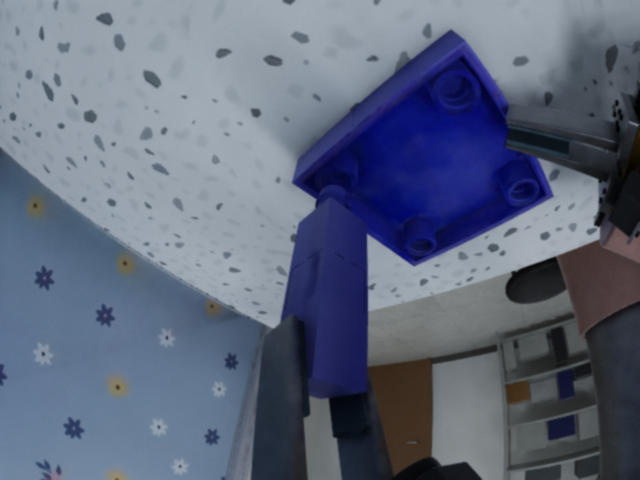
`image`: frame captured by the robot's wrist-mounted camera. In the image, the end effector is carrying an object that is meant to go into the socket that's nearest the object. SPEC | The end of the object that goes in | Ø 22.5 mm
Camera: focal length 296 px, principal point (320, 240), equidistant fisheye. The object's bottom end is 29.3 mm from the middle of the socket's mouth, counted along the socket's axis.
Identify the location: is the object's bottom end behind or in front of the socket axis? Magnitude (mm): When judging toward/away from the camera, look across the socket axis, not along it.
13 mm in front

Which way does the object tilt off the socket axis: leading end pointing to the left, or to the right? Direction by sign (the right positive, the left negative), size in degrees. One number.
-1

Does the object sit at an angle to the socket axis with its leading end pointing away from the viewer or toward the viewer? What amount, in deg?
4° away

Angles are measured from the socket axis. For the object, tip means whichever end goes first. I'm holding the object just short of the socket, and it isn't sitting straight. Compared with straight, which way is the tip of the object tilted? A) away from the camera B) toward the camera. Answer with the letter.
A

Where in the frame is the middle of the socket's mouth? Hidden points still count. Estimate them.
(336, 182)

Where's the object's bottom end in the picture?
(334, 196)

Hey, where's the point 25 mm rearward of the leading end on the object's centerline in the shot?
(332, 222)

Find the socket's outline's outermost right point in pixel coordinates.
(352, 184)

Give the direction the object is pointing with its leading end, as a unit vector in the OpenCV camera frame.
[0.09, -0.74, 0.66]

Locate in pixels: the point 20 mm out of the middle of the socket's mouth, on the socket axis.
(334, 200)

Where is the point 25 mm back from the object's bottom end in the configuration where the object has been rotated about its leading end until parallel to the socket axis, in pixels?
(331, 224)

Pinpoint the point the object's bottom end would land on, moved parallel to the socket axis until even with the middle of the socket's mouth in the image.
(337, 169)

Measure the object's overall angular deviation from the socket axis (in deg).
4
